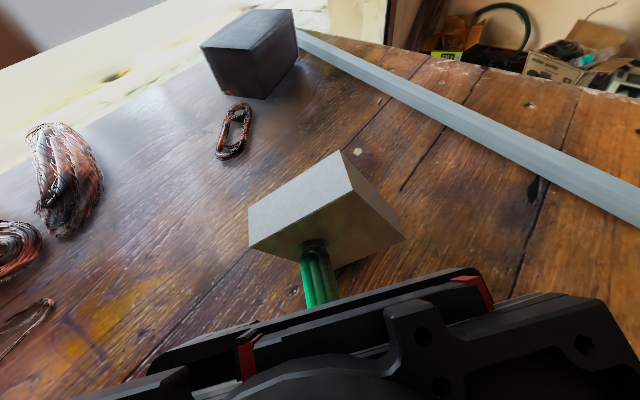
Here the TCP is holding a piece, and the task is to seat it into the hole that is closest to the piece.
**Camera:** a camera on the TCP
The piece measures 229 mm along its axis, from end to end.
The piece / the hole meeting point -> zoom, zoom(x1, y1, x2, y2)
zoom(260, 220, 360, 320)
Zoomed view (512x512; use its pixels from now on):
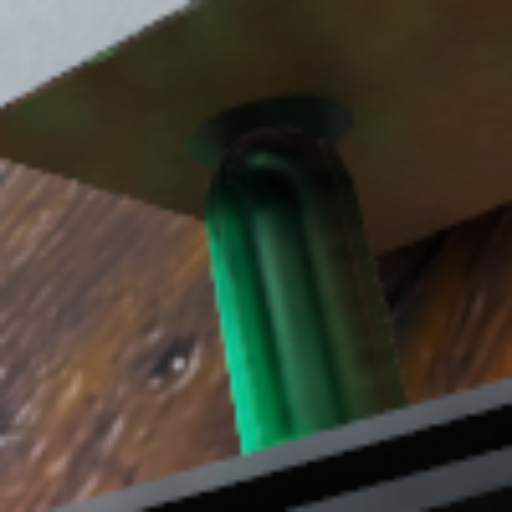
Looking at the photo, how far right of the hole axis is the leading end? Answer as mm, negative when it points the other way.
-0.6
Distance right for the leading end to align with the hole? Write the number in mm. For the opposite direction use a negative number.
0.6
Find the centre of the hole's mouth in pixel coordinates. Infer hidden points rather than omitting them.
(271,135)
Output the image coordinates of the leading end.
(267,142)
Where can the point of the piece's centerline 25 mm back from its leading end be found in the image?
(309,343)
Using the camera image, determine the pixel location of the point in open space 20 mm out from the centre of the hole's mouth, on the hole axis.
(301,294)
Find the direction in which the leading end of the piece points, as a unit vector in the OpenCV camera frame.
[-0.21, -0.79, 0.58]
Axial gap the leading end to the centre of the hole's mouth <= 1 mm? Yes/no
Yes
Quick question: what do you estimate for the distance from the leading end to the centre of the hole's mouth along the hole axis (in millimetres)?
0.6 mm
